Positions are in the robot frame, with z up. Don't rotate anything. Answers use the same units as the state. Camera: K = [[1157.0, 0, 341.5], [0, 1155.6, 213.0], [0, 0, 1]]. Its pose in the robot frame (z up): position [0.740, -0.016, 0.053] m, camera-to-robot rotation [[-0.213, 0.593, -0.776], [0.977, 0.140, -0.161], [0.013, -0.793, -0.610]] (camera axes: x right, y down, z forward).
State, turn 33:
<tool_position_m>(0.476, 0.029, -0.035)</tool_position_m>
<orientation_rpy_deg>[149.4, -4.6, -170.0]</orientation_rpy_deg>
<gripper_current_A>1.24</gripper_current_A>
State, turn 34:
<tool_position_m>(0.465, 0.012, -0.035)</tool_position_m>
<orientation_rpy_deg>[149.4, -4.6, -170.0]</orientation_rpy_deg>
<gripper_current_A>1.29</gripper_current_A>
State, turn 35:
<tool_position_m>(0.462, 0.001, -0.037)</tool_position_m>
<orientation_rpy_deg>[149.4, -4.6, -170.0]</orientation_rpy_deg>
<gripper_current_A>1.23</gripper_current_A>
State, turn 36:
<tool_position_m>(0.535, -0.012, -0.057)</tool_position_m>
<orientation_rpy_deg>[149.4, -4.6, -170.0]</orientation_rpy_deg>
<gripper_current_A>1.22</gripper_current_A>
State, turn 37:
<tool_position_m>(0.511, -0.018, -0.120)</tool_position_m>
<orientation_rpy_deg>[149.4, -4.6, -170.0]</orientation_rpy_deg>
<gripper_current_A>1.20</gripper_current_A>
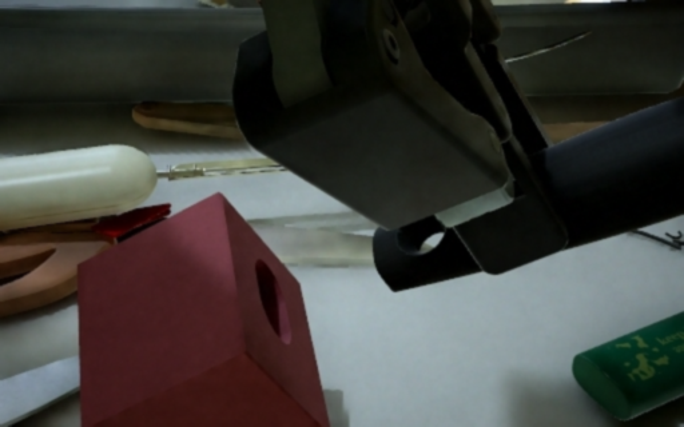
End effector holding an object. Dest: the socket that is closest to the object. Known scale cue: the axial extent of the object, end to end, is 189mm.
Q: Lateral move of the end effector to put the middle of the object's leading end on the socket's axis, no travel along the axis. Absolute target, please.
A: (0.518, -0.020, -0.113)
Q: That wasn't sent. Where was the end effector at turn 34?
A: (0.465, 0.012, -0.035)
